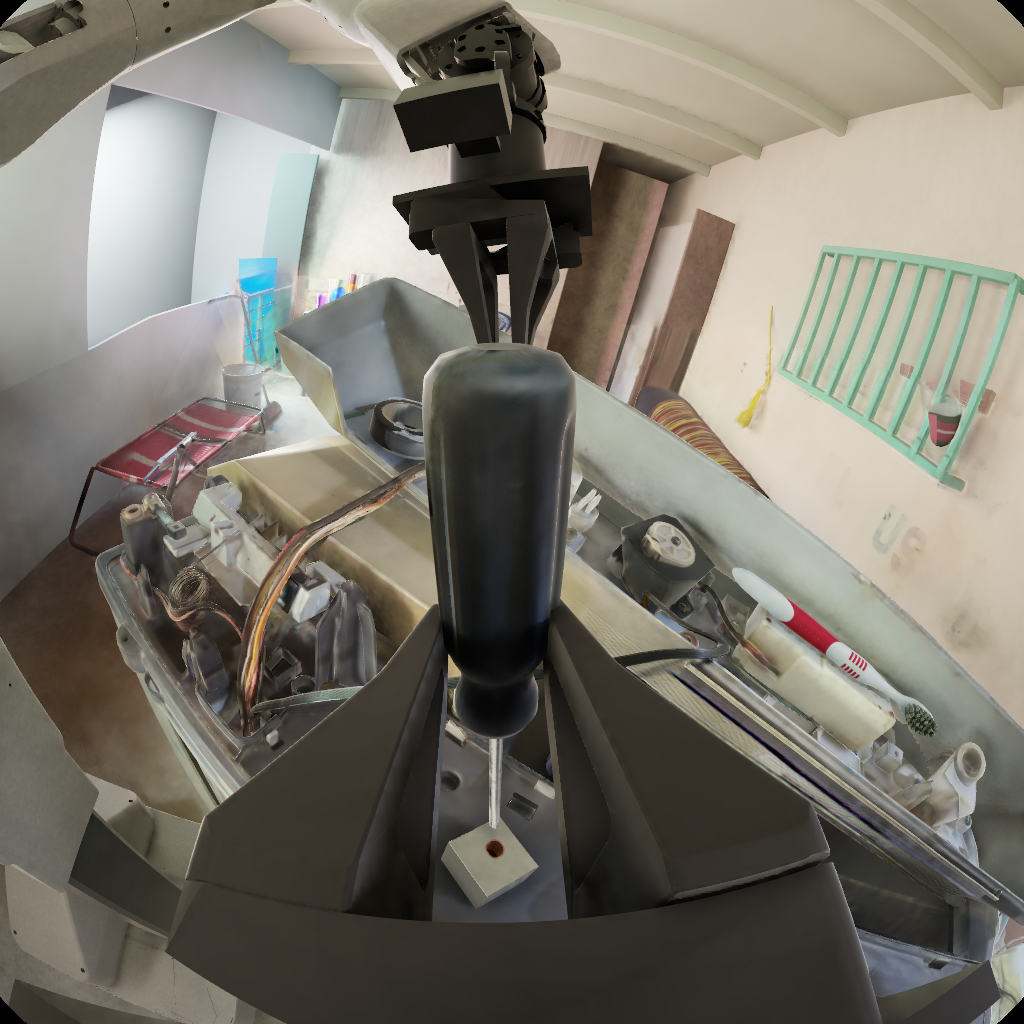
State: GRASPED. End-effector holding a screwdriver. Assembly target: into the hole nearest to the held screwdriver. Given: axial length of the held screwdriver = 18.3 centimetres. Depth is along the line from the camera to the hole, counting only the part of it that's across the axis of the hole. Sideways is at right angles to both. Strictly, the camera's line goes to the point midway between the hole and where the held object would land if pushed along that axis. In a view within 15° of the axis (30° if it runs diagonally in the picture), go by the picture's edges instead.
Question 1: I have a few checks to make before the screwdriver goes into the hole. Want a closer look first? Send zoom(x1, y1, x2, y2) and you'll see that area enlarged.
zoom(450, 790, 550, 890)
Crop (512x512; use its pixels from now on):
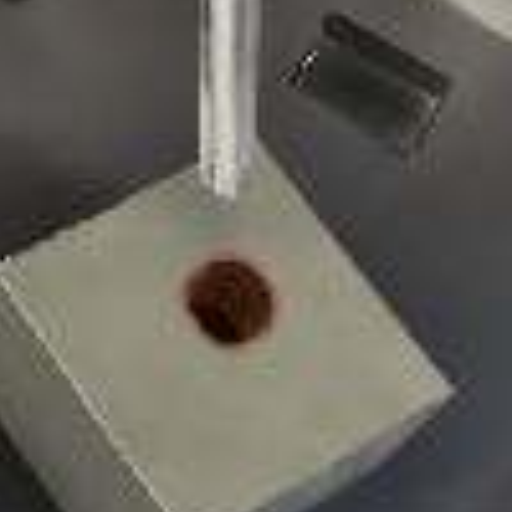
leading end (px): x=226, y=198
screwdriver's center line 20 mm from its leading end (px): x=224, y=101
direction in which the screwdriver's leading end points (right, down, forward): [-0.02, 0.86, 0.50]
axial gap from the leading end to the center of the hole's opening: 0.07 cm
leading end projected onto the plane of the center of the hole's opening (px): x=224, y=200
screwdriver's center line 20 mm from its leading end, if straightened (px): x=282, y=107
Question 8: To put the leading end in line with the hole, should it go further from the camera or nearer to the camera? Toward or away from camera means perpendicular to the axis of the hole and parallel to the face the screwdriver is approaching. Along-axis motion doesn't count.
nearer
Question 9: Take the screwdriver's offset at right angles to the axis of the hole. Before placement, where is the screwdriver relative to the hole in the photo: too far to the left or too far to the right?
It's too far to the left.
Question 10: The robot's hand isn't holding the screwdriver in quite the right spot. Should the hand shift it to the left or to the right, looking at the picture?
It should shift it to the right.
